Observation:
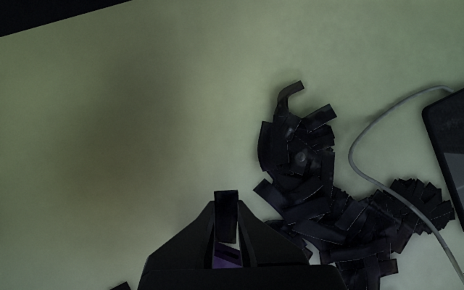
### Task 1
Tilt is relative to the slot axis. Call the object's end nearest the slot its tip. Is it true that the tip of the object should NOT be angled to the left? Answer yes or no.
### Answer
no

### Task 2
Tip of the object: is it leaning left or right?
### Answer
Right.

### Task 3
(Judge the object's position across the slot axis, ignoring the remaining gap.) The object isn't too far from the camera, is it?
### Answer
Yes, it is.

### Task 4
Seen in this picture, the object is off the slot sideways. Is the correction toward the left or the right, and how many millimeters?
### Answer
Toward the right, 3.5 mm

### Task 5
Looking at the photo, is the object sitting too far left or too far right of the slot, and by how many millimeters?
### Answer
Too far left, 3.5 mm

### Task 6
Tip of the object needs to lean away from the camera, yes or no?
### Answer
No

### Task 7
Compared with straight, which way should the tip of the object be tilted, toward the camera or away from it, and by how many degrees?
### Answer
Toward the camera, 8.8°
